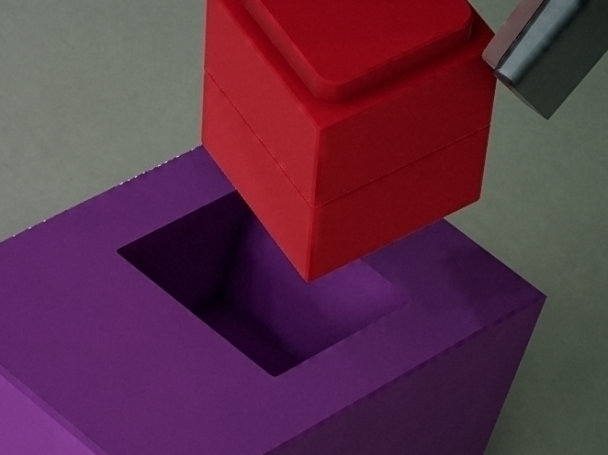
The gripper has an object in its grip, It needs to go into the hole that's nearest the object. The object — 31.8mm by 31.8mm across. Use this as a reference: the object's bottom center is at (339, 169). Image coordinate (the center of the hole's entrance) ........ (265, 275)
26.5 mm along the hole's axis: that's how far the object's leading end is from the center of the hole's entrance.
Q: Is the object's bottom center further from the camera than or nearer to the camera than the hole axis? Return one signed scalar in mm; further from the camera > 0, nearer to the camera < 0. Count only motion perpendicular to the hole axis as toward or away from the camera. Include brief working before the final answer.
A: Bottom at (339, 169), hole at (265, 275)
Gap along the axis ≈ 26.5 mm
Pushed straight in, it lands at (295, 297)
Its miss has a component of 11.0 px nearer to the camera
Scale that way ≈ 3.82 px/mm
Offset = 11.0 / 3.82 = 2.9 mm
Answer: -2.9
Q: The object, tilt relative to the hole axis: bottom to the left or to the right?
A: right
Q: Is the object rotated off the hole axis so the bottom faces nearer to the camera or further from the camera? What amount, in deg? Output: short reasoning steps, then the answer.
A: If it were straight, the object would be seen about 54° from end-on
It's seen about 37° from end-on
Its top leans 54 - 37 = 17° nearer to the camera, so its bottom points further from the camera
Answer: 17° further
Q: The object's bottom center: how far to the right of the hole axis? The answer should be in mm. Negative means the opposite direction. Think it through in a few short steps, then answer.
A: Bottom at (339, 169), hole at (265, 275)
Gap along the axis ≈ 26.5 mm
Pushed straight in, it lands at (295, 297)
Its miss has a component of 35.6 px to the right
Scale that way ≈ 6.25 px/mm
Offset = 35.6 / 6.25 = 5.7 mm
Answer: +5.7
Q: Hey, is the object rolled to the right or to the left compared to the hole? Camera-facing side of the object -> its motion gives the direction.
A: left
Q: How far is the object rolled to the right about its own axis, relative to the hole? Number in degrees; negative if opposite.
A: -14
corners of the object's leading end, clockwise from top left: (199, 140), (370, 60), (481, 199), (307, 284)
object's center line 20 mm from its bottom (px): (346, 90)
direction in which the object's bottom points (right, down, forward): [-0.02, 0.56, 0.83]
